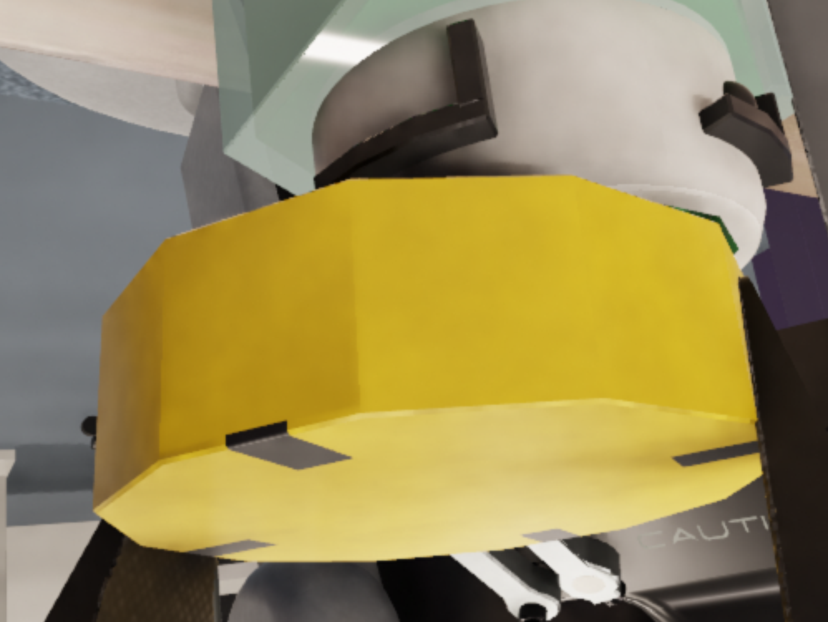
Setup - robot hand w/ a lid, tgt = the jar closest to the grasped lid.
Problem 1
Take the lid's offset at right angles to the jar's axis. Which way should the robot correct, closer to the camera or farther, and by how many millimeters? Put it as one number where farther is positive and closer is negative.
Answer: +0.8 mm

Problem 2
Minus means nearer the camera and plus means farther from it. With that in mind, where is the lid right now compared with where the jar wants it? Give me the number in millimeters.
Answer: -0.8 mm

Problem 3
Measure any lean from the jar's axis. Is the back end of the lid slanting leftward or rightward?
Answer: It slants leftward.

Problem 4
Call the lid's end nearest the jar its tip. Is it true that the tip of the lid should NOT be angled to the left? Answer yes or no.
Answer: no

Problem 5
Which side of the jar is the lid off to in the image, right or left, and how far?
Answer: Left, 12.2 mm

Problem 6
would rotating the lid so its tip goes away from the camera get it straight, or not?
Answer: no
